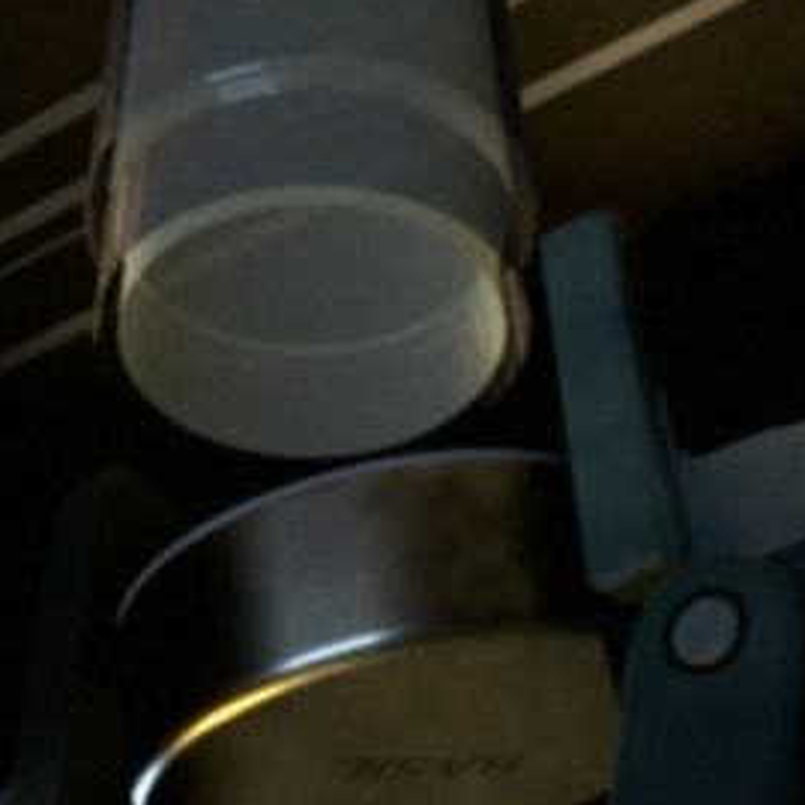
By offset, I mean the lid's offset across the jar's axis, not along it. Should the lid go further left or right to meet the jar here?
left

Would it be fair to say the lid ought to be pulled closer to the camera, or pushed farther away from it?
pulled

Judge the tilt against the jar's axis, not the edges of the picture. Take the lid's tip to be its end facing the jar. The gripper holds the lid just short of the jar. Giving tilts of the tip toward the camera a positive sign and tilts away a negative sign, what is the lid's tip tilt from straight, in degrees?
+8°

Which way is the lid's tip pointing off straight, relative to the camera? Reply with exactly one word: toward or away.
toward

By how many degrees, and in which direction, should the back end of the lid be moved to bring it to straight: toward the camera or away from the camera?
8°, toward the camera

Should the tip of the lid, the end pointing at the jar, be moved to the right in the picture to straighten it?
Yes

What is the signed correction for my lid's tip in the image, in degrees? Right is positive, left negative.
9°

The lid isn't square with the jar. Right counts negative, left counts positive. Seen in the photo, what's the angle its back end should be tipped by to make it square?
9°
